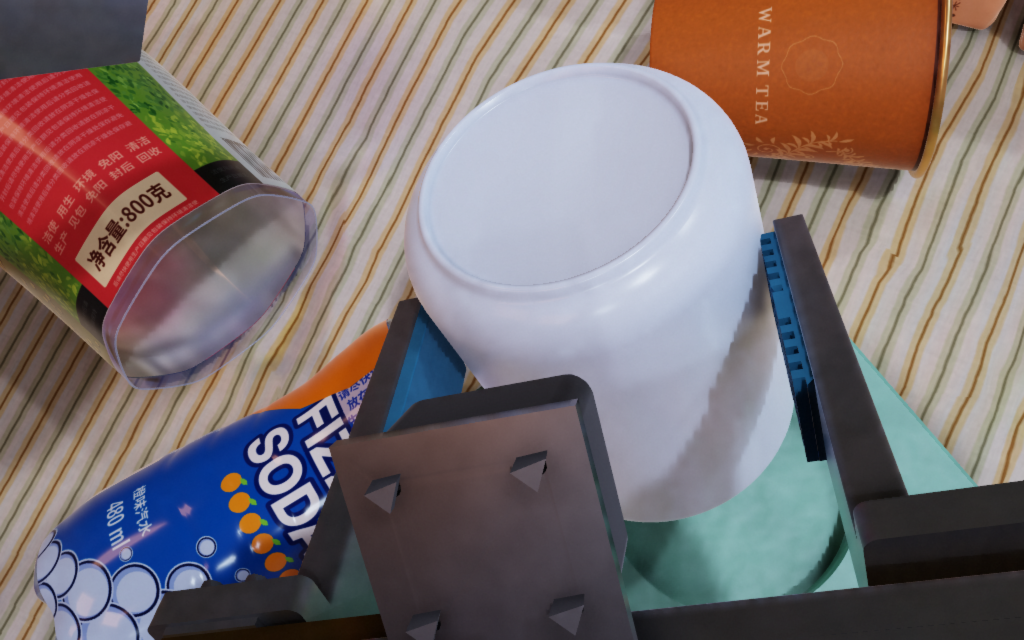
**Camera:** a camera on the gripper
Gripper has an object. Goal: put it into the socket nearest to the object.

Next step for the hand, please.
Tilt the object's tail end 12 degrees to the right and 16 degrees toward the bottom of the picture, pivoting on its bottom. Shift the object 0.022 m to the right and 0.022 m toward the bottom of the picture. Then push it straight in.
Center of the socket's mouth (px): (728, 484)
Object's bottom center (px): (655, 394)
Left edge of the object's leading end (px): (529, 410)
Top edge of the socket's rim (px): (720, 362)
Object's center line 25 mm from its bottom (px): (635, 351)
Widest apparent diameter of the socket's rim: 263 px
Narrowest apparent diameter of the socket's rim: 248 px
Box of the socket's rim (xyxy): [603, 363, 860, 616]
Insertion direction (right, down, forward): [0.14, 0.28, 0.95]
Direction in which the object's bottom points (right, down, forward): [0.34, 0.52, 0.78]
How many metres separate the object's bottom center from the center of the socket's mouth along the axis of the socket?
Unclear from nearly end-on: probably 0.025 to 0.054 m. A side view would help.
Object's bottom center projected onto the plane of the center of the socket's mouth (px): (653, 416)
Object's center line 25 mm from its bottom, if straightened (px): (657, 375)
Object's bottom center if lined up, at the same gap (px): (741, 471)
